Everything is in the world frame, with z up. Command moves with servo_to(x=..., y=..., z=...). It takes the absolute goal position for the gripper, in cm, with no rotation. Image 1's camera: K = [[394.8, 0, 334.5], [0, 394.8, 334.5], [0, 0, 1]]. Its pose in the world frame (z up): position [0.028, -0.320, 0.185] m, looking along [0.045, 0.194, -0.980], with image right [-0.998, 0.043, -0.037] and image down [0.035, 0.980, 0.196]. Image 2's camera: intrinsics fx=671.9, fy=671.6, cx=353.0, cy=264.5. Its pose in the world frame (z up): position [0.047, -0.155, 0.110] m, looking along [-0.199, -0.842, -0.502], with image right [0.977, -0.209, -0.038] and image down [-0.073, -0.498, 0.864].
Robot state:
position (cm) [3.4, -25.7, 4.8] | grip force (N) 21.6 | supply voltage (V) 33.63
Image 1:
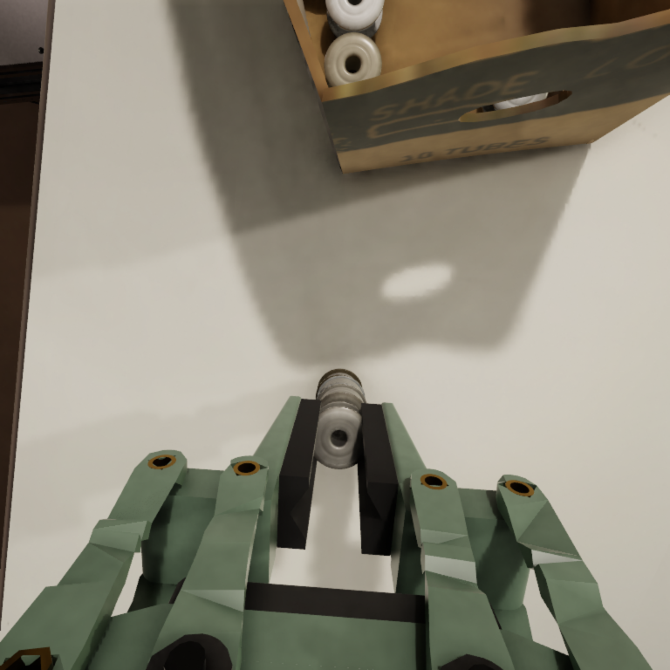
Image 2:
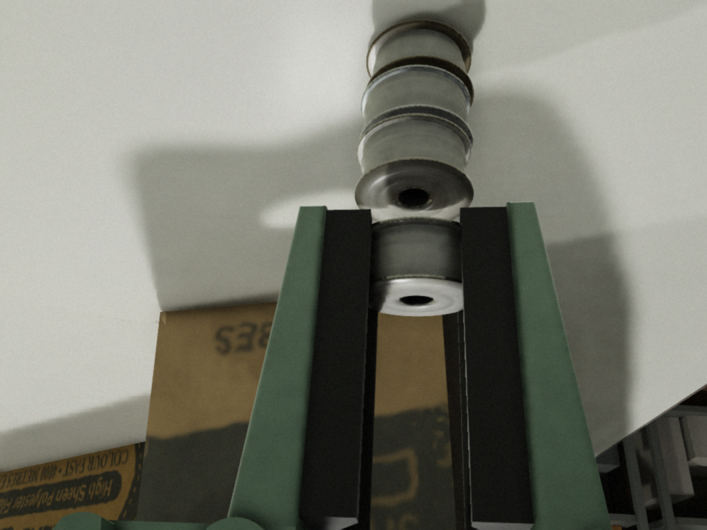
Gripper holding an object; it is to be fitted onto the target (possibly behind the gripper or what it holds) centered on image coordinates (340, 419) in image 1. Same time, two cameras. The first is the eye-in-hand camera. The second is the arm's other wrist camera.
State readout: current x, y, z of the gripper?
[3.4, -25.7, 4.8]

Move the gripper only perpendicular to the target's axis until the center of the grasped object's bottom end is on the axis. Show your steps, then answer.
Now at [3.4, -25.7, 4.8]
Move by [0.0, -0.1, 0.0]
x: 3.4 + 0.0 = 3.4
y: -25.7 - 0.1 = -25.8
z: 4.8 + 0.0 = 4.8
Answer: servo_to(x=3.4, y=-25.8, z=4.8)

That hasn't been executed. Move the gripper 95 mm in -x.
servo_to(x=-6.1, y=-25.7, z=4.8)
